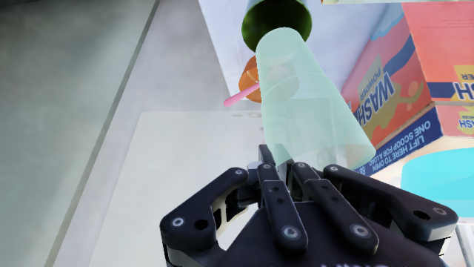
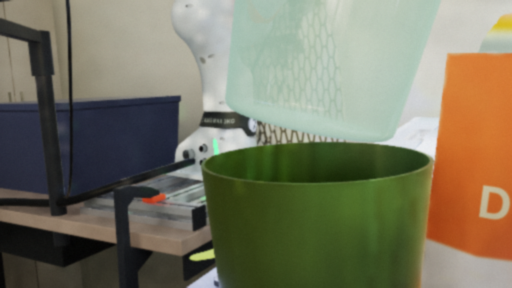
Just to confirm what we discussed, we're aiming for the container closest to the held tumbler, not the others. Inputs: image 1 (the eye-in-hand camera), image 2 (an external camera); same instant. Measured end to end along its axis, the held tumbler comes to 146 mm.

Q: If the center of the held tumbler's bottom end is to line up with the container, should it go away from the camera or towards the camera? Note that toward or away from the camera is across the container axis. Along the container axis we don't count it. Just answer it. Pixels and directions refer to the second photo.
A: away

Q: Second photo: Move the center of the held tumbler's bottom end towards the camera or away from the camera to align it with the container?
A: away
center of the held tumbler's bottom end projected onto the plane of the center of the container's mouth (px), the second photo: (308, 165)

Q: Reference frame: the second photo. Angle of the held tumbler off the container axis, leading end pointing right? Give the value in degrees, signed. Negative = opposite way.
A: -13.9
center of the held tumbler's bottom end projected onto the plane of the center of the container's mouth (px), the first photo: (278, 40)
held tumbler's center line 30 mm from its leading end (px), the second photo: (328, 25)
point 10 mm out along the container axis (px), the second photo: (312, 129)
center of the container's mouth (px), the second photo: (313, 158)
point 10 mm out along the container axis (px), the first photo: (275, 37)
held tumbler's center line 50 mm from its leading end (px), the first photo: (289, 79)

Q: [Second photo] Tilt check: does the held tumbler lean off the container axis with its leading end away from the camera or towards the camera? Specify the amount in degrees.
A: away, 1.3°
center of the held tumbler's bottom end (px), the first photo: (278, 48)
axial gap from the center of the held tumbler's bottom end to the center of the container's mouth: 14.0 mm
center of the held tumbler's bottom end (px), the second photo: (307, 122)
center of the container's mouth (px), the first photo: (275, 31)
